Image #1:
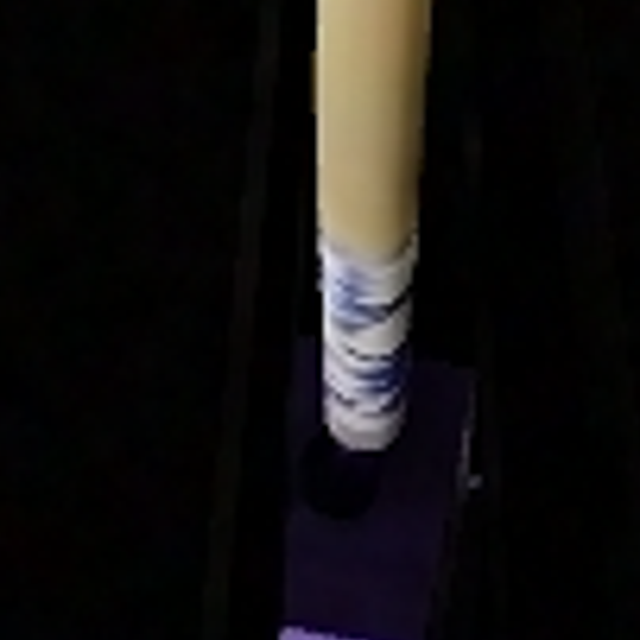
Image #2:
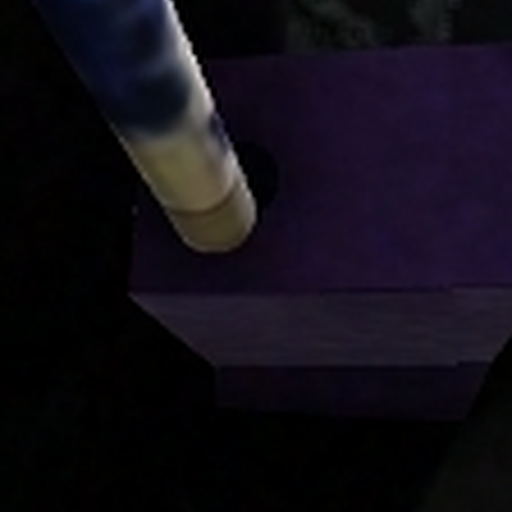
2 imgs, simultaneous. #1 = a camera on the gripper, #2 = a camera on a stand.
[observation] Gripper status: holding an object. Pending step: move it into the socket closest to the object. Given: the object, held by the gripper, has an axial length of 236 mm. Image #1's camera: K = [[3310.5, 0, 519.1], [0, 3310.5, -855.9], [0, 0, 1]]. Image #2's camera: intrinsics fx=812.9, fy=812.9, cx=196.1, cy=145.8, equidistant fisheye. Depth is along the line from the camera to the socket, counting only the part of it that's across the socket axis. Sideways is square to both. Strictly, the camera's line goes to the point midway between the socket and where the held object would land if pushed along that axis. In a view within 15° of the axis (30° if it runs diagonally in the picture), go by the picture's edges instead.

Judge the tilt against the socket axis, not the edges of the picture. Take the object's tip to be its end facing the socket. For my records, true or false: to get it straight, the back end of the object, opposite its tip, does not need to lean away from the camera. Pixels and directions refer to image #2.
True

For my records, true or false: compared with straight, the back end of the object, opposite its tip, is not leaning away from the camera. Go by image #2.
False

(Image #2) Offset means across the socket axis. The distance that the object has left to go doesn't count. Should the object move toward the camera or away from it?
away

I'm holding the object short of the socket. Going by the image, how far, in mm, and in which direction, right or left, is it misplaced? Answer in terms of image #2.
3.6 mm, left

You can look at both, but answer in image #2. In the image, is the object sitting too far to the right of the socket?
No

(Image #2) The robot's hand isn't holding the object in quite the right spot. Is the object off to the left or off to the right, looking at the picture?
It's off to the left.
